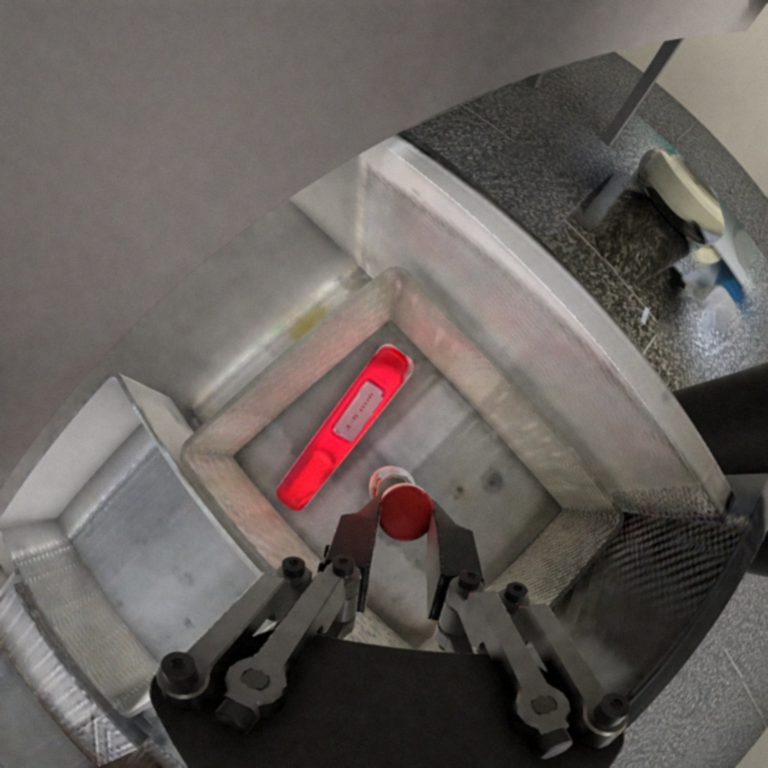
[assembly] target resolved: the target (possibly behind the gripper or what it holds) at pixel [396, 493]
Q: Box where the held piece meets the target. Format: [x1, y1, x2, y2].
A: [340, 450, 470, 580]
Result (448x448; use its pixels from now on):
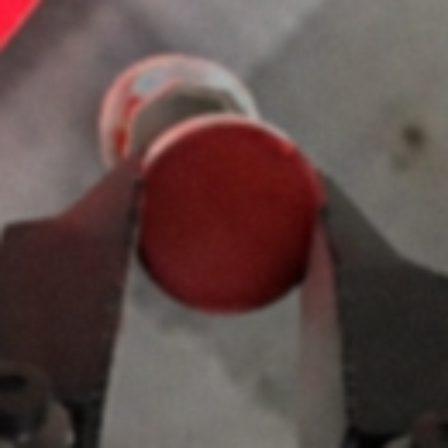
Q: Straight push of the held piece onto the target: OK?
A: No. Tilt the held piece's rear end 3 degrees toward the top of the picture, pivoting on its leading end. Move the held piece 3.1 mm left and 6.1 mm toward the top of the picture. Then push it straight on.
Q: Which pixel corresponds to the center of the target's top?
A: (193, 149)
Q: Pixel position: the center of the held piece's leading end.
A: (222, 203)
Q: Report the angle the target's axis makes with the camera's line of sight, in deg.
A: 7 degrees
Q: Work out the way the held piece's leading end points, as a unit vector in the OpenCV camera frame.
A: [-0.01, 0.15, 0.99]
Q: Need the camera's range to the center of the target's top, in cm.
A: 17.1 cm
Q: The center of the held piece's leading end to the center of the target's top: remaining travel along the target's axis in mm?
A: Hard to tell when looking along the axis: probably 0 to 13 mm. A side view would settle it.
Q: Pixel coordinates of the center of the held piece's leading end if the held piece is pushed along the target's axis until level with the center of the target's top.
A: (216, 195)
